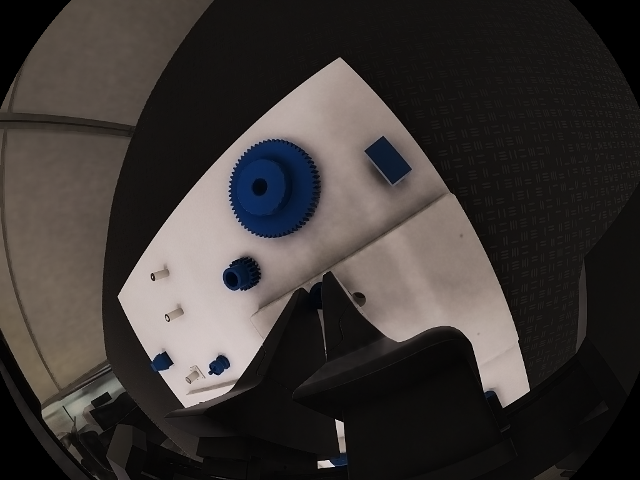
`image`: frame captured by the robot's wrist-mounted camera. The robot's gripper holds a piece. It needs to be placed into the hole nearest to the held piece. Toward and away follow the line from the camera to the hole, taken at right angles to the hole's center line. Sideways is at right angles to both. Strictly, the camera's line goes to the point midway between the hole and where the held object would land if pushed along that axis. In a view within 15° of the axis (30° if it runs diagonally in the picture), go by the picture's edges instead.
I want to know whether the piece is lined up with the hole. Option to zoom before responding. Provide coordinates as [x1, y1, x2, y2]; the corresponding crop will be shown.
[310, 250, 410, 350]
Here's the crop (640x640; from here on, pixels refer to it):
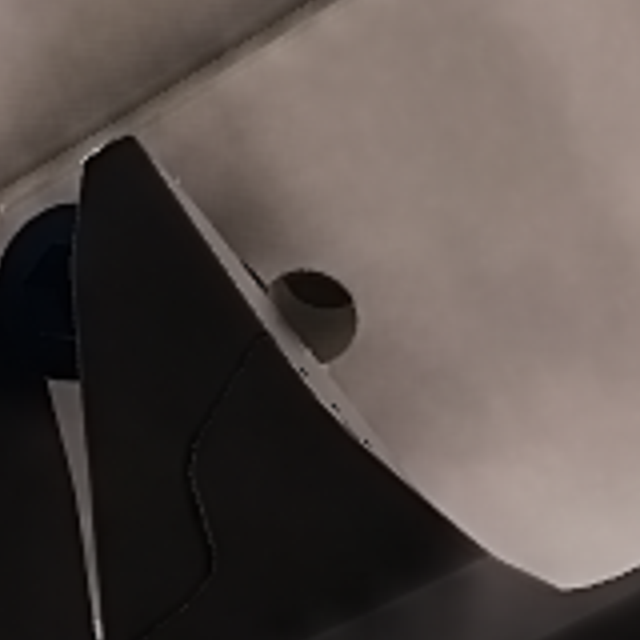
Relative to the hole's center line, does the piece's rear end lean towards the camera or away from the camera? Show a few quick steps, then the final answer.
Leading end at (225, 307)
20 mm back along its center line: (120, 297)
If it were straight, that would be at (173, 403)
The difference has a component of 61.6 px towards the camera
At about 11.83 px/mm, that's 61.6 / 11.83 = 5.2 mm
Its rear end leans asin(5.2 / 20) = 15° that way, so its leading end points away from the camera
Answer: Towards
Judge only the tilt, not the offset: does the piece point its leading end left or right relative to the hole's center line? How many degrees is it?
21° right
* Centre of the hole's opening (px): (305, 318)
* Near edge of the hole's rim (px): (326, 275)
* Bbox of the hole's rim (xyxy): [255, 271, 356, 364]
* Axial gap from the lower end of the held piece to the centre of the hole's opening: 3.5 mm
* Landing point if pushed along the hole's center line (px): (233, 293)
